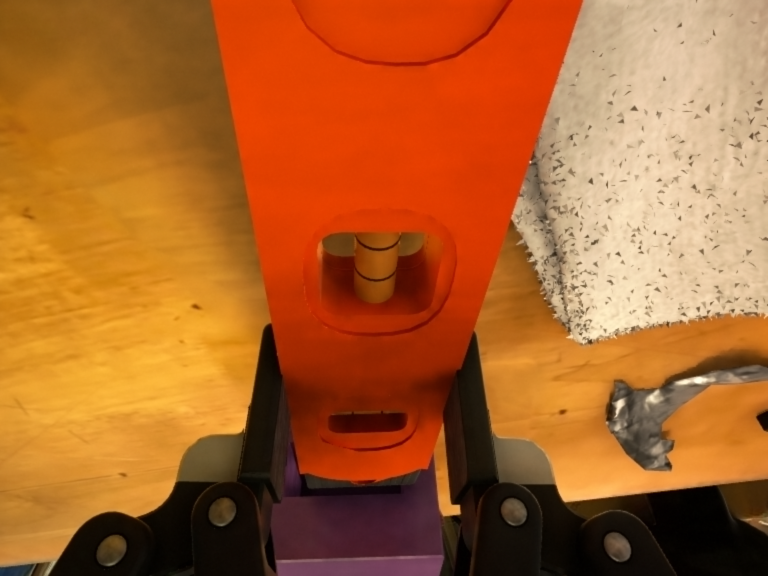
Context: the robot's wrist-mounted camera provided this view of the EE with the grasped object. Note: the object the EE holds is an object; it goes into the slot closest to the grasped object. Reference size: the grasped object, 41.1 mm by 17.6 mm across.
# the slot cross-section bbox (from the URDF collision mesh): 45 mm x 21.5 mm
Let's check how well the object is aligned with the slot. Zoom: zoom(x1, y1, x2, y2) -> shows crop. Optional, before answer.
zoom(100, 116, 560, 576)
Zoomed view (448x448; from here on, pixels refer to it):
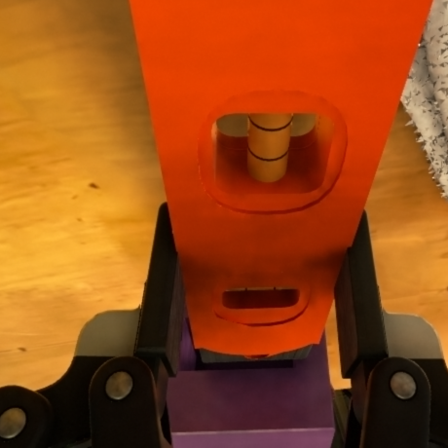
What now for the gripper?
Swing the object's rear end 3.2 deg left and 3.4 deg away from the camera, pivoting on its leading end. Shift the object 6 mm left and 5 mm away from the camera. Then guide it straight in.
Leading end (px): [254, 350]
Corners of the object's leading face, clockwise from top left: [203, 341], [304, 337], [306, 359], [202, 364]
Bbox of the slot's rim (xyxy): [178, 314, 297, 371]
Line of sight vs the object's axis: 19.9 deg
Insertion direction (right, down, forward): [0.01, 0.69, 0.73]
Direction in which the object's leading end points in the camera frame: [-0.06, 0.65, 0.76]
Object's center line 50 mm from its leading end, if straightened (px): [248, 284]
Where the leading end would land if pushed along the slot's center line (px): [254, 352]
